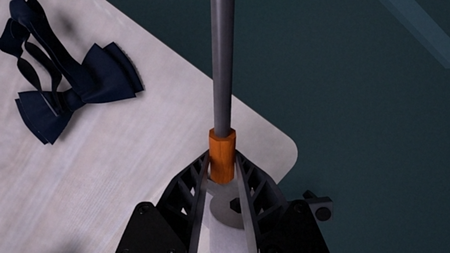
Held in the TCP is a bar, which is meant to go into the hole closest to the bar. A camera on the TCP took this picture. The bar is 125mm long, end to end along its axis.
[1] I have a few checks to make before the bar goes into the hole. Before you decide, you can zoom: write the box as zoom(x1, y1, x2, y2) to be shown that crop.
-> zoom(120, 40, 310, 230)
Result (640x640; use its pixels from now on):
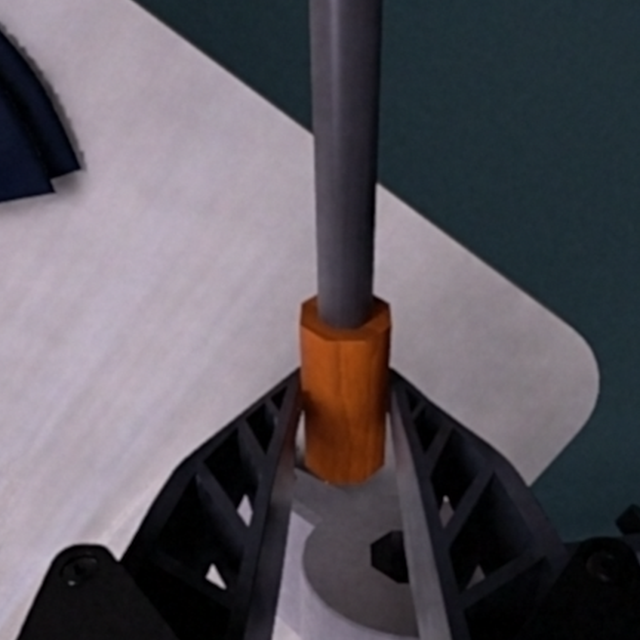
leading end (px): [345, 453]
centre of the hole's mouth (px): [411, 555]
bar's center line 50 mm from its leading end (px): [345, 262]
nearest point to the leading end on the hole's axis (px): [416, 449]
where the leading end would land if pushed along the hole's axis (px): [343, 560]
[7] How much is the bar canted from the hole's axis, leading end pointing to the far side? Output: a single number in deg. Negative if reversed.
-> 20
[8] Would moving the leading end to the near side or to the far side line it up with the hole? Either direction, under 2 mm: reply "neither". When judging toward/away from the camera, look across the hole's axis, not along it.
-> far side
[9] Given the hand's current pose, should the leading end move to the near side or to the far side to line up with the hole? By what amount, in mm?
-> far side, 3.1 mm
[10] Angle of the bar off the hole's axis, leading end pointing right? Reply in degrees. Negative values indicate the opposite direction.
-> -1
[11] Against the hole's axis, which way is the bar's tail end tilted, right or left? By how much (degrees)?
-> right, 1°
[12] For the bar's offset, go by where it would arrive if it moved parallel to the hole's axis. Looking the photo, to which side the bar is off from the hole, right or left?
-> Left
